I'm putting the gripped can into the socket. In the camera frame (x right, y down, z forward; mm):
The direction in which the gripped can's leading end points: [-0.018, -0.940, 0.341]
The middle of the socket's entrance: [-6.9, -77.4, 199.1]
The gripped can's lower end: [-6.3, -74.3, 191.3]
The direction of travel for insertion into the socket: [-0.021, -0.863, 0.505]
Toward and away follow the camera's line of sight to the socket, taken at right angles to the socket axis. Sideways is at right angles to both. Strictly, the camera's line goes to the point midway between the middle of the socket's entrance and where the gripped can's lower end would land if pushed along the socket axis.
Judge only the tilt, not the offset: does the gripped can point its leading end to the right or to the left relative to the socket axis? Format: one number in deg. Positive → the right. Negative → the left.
-0.1
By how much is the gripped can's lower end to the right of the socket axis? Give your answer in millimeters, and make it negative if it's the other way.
0.4
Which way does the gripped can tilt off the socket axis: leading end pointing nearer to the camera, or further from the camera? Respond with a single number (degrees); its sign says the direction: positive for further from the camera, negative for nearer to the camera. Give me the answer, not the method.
-10.4
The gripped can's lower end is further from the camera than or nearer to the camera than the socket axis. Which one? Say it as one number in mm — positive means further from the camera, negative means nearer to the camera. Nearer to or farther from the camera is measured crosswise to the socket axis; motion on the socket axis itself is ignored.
-5.3
